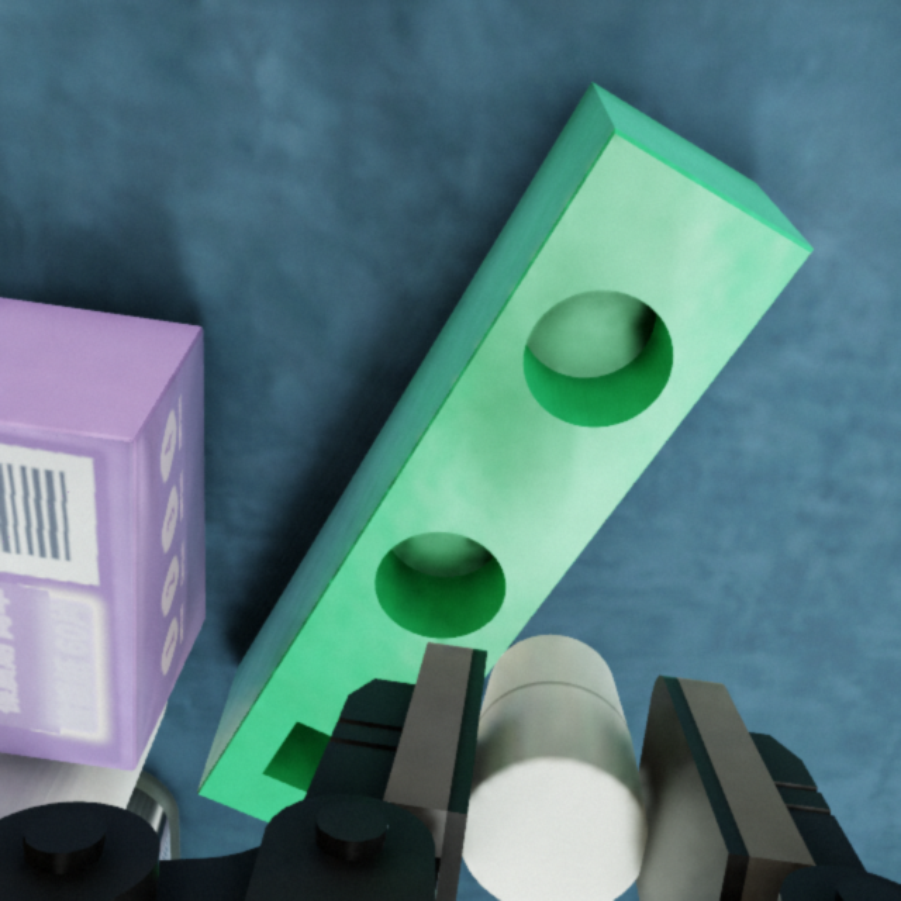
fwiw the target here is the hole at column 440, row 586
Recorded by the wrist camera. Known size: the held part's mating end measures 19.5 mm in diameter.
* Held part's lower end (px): (551, 688)
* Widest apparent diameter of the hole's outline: 131 px
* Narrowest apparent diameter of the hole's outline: 106 px
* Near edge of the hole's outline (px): (439, 531)
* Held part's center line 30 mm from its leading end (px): (553, 841)
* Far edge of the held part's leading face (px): (549, 742)
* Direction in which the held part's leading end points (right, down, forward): [0.09, -0.32, 0.94]
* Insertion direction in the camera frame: [0.04, -0.48, 0.88]
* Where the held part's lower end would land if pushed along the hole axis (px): (540, 545)
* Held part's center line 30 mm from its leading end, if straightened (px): (565, 879)

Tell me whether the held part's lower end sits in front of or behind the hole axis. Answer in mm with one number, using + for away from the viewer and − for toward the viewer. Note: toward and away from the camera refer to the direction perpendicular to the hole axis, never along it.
-9

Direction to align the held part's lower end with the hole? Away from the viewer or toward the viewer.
Away

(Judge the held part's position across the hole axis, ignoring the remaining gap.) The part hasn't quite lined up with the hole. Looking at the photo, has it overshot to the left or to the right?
It has overshot to the right.

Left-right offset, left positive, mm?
-17 mm

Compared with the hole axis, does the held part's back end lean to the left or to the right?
Left

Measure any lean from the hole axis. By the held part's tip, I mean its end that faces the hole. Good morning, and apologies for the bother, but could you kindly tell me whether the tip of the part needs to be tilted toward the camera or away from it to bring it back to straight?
Toward

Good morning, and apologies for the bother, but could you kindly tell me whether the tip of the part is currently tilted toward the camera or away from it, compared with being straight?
Away
